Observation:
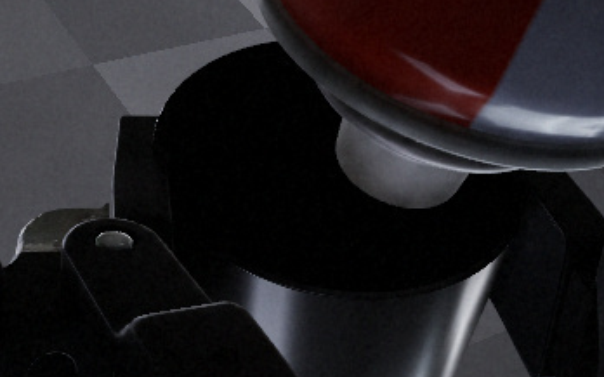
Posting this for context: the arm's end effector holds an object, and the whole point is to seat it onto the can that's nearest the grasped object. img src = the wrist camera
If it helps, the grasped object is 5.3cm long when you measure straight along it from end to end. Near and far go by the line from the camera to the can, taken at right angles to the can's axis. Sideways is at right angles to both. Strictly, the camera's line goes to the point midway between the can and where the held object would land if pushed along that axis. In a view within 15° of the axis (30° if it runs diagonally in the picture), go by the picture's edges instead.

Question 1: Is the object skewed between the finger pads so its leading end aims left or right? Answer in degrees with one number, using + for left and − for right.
0

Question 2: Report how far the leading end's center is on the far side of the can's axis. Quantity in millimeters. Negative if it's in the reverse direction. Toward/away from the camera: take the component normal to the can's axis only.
+7

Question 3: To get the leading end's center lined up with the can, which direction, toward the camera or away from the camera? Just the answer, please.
toward

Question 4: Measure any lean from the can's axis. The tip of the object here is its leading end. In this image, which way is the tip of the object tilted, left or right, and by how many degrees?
Left, 7 degrees

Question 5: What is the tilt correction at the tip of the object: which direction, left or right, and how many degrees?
Right, 7°

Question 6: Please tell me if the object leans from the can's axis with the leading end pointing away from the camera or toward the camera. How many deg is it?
4 degrees toward

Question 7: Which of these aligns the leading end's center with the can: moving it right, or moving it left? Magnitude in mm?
8 mm right

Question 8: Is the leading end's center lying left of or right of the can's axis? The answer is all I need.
left

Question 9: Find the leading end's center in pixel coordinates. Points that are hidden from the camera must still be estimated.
[338, 151]

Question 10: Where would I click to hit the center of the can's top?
[395, 166]

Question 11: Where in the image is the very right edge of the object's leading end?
[525, 210]

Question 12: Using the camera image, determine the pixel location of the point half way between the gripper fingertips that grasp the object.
[312, 167]

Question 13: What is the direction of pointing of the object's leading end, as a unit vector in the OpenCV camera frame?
[0.03, -0.69, -0.72]

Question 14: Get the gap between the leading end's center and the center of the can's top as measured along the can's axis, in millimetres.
7

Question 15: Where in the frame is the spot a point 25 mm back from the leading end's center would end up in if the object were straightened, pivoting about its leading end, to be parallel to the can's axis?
[290, 267]

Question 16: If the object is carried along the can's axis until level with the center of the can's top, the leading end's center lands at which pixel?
[354, 113]

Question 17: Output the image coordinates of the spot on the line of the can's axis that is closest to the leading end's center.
[377, 205]
